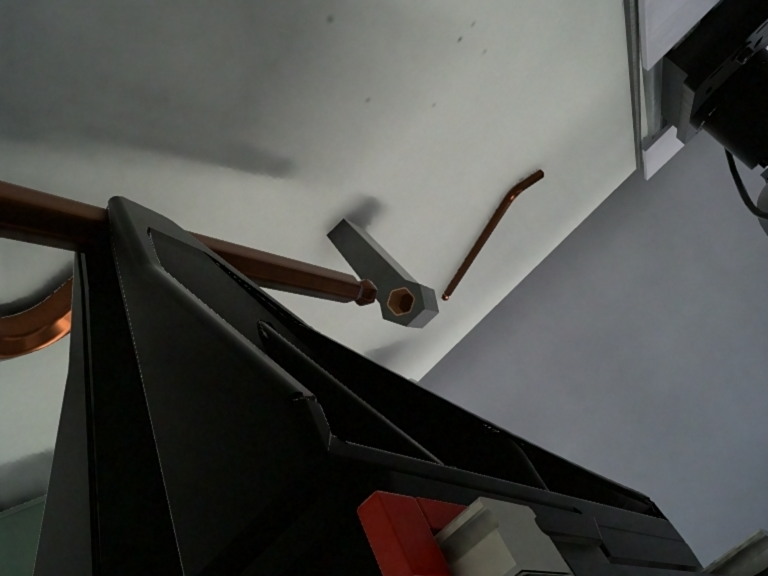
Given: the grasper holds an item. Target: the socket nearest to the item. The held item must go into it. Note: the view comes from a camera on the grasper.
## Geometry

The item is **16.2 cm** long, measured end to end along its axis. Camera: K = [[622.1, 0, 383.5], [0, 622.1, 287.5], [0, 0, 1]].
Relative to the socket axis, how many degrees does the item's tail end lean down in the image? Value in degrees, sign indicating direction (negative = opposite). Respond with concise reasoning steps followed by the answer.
Leading end at (370, 294)
50 mm back along its center line: (268, 269)
If it were straight, that would be at (306, 278)
The difference has a component of 10.5 px up in the image
At about 4.09 px/mm, that's 10.5 / 4.09 = 2.6 mm
Its tail end leans asin(2.6 / 50) = 3° that way, so its leading end points down in the image
So: -3
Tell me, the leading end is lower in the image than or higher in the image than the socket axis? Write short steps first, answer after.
Leading end at (370, 294), socket at (400, 301)
Gap along the axis ≈ 49.7 mm
Pushed straight in, it lands at (408, 304)
Its miss has a component of 2.7 px down in the image
Scale that way ≈ 2.54 px/mm
Offset = 2.7 / 2.54 = 1.1 mm
So: lower
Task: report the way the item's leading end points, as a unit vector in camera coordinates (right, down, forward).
[0.48, 0.13, 0.87]
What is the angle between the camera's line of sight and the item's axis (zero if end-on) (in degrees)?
31°
